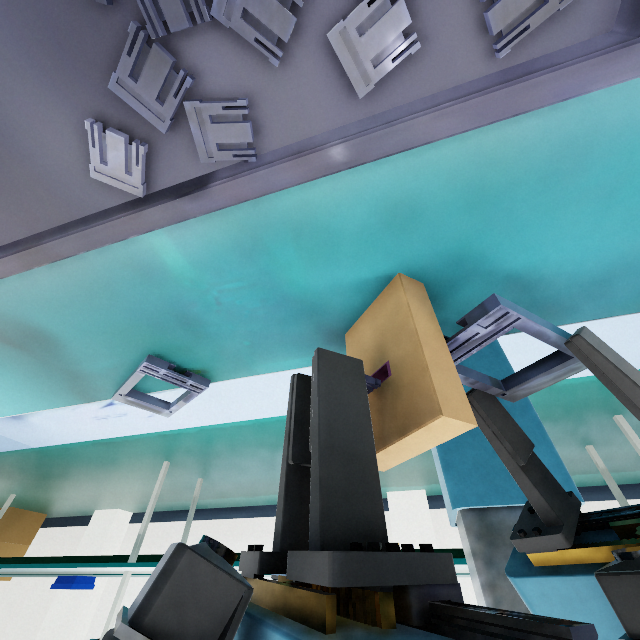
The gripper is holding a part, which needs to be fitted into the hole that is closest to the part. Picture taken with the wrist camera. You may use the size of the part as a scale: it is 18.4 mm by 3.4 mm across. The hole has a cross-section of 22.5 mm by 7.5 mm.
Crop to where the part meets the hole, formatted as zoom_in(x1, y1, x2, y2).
zoom_in(340, 350, 440, 450)
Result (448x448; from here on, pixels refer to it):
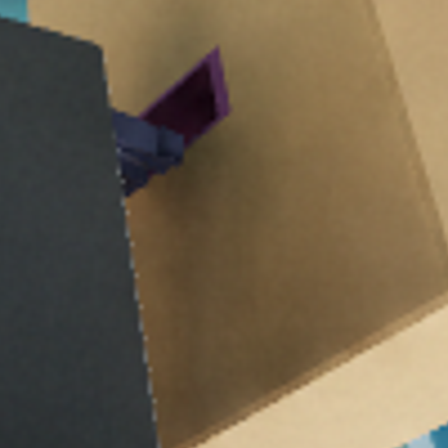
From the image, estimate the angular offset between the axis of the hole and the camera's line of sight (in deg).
58
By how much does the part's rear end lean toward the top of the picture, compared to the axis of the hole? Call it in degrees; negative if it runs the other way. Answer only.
6
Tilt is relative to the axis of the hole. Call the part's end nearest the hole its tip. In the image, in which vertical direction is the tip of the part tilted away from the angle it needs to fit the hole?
Down
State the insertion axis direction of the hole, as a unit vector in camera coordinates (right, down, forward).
[0.89, 0.32, 0.32]
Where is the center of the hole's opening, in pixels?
[154, 137]
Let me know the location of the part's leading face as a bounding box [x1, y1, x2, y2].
[87, 135, 183, 220]
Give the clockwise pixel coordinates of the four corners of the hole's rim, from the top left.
[98, 155], [207, 59], [218, 116], [104, 210]
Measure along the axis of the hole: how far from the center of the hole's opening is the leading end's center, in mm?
2.5 mm
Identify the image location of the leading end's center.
[134, 179]
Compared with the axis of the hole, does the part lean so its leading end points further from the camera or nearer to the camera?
Nearer
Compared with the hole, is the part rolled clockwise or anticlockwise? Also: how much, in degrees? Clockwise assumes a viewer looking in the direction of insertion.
7° clockwise
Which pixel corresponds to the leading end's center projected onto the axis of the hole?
[136, 131]
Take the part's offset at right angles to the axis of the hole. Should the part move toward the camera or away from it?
away
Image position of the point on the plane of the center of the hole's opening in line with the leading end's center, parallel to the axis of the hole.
[152, 185]
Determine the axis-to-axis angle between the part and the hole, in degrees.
7
